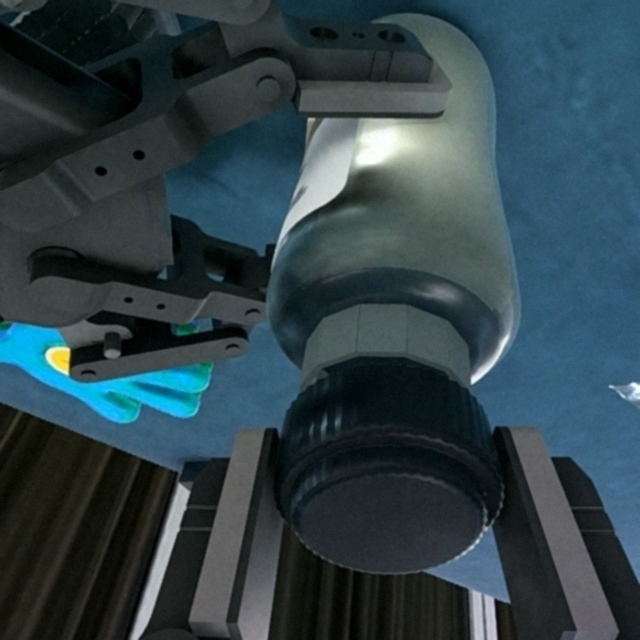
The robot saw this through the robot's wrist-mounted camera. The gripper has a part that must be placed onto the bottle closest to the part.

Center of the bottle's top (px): [384, 402]
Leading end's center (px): [383, 437]
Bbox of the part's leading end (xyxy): [281, 360, 488, 497]
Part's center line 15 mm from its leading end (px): [387, 502]
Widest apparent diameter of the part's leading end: 208 px
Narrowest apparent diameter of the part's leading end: 137 px
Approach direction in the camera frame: [0.12, -0.76, 0.64]
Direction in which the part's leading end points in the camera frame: [0.05, -0.61, 0.79]
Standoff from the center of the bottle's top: 7.2 mm
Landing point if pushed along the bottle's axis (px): [384, 406]
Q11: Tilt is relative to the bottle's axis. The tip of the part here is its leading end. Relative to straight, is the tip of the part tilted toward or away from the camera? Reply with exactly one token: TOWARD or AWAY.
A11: AWAY
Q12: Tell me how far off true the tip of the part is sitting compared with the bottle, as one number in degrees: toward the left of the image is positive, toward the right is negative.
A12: 5°
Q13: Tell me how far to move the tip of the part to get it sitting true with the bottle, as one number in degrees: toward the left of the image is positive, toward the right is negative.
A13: -5°
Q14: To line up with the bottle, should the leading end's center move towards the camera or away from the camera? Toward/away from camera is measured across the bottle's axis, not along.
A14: Towards
